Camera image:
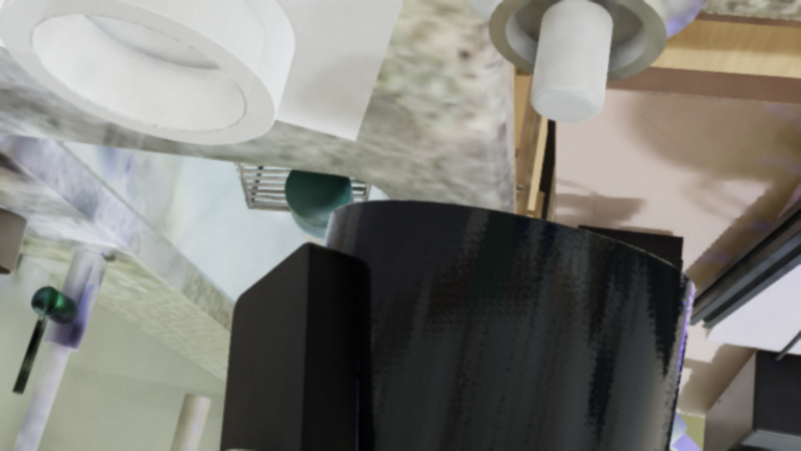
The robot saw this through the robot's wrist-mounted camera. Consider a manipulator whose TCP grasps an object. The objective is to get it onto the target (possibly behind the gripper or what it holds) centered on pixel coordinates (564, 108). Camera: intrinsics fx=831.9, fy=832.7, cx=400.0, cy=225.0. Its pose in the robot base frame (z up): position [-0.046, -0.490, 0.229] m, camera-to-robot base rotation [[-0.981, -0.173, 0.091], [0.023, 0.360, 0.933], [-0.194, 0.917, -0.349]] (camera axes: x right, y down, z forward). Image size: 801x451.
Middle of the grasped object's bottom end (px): [505, 258]
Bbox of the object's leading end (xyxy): [330, 198, 694, 304]
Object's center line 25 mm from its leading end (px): [470, 433]
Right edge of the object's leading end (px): [690, 295]
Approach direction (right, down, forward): [0.19, -0.92, 0.35]
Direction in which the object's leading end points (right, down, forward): [0.22, -0.95, 0.22]
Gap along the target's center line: 30.6 mm
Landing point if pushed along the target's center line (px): [535, 77]
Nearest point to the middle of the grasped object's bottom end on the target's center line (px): [539, 282]

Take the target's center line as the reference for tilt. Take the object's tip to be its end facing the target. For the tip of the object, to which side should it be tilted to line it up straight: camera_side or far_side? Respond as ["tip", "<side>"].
["tip", "far_side"]

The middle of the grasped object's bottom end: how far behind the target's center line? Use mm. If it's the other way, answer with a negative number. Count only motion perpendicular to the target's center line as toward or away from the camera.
-8.3

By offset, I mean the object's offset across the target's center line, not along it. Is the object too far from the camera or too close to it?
Too close to the camera, by 8.3 mm.

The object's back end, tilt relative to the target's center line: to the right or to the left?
Left

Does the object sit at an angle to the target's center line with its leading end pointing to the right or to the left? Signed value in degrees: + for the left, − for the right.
-2

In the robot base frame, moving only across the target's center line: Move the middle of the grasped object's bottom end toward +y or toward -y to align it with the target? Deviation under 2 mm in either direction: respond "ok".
+y

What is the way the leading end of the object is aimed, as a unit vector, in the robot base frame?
[-0.03, -0.13, -0.99]

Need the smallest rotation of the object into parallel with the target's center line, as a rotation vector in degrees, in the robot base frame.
[8, -2, 0]

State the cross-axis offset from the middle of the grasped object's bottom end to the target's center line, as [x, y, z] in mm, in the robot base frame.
[-5.9, 7.9, 0.0]
